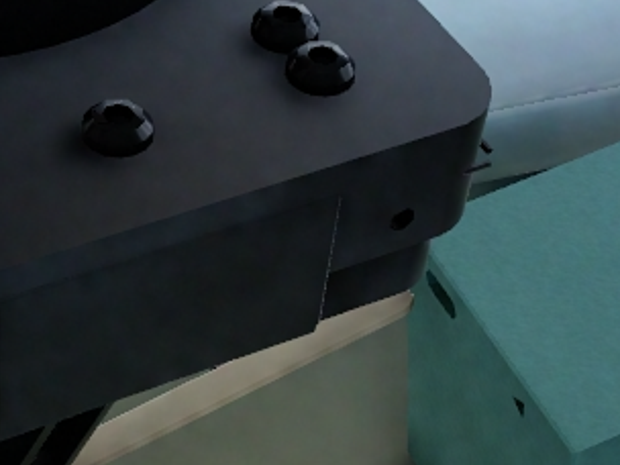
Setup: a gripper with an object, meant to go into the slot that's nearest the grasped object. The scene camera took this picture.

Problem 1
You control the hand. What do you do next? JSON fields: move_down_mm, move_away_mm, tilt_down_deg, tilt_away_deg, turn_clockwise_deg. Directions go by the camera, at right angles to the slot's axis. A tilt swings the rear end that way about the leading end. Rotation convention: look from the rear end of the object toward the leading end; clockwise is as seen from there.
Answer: {"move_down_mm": 1.7, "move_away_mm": -6.4, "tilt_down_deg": -4, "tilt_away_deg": 1, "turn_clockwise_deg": 0}
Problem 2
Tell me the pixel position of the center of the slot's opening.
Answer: (440, 294)
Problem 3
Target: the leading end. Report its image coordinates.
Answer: (411, 292)
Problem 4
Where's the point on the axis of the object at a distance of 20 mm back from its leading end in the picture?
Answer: (285, 354)
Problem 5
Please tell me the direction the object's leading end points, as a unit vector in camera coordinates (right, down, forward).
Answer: [0.88, -0.43, 0.20]
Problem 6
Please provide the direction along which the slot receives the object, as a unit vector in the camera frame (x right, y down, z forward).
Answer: [0.91, -0.37, 0.18]
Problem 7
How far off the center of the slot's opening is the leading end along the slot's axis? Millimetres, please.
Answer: 1.7 mm
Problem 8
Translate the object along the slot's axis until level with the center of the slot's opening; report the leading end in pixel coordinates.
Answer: (422, 288)
